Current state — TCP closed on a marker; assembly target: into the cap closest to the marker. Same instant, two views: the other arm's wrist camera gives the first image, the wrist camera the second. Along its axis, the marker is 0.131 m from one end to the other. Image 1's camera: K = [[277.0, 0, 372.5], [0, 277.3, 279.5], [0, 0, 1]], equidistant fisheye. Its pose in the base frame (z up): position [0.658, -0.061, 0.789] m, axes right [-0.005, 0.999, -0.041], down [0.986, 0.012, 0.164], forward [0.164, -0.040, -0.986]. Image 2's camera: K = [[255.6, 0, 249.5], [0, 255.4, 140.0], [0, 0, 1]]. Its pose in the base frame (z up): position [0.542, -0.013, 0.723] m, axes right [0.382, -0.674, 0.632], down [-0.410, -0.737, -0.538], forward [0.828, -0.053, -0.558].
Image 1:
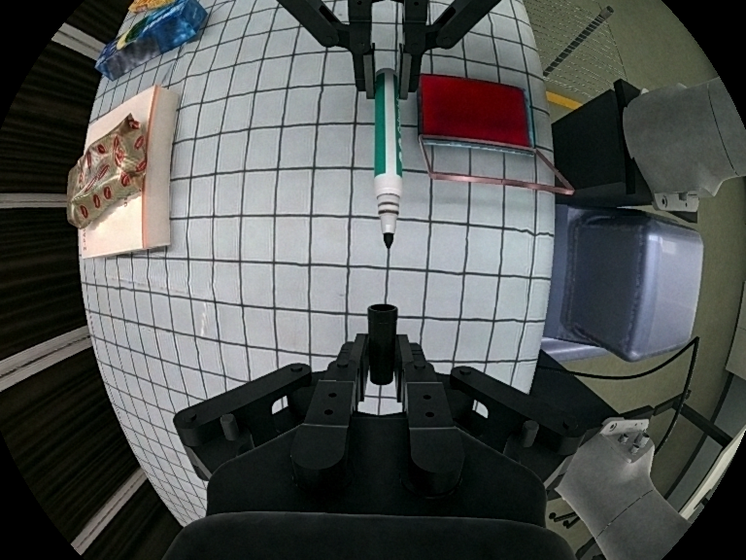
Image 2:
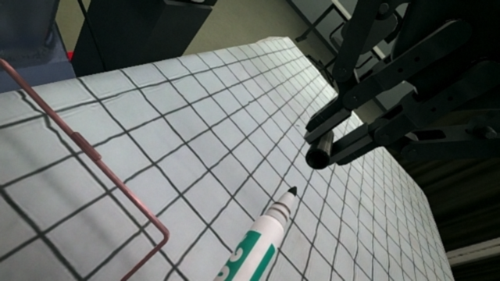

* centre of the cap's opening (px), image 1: [382, 307]
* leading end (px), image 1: [388, 248]
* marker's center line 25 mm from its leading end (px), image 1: [388, 204]
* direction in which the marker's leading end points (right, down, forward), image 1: [-0.01, 0.99, -0.11]
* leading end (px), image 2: [295, 186]
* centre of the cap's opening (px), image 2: [317, 159]
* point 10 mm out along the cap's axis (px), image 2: [314, 167]
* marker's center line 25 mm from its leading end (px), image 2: [275, 218]
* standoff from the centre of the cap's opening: 3.03 cm
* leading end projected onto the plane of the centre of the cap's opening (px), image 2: [305, 162]
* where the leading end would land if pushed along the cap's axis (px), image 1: [387, 303]

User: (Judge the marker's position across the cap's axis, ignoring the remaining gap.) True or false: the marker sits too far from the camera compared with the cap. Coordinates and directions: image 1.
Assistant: True

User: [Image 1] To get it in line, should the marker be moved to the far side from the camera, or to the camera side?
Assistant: To the camera side, 7.9 mm.

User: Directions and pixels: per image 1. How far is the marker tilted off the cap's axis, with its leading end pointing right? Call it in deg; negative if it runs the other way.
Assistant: 0

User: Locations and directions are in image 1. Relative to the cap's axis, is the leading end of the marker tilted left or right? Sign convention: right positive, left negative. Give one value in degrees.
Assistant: 0

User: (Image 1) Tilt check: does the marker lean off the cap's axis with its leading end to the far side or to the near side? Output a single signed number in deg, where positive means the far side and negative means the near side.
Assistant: -16

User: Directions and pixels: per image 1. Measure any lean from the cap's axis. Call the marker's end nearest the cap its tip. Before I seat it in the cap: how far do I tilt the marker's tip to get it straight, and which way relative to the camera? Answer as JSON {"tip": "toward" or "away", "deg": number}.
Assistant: {"tip": "away", "deg": 16}
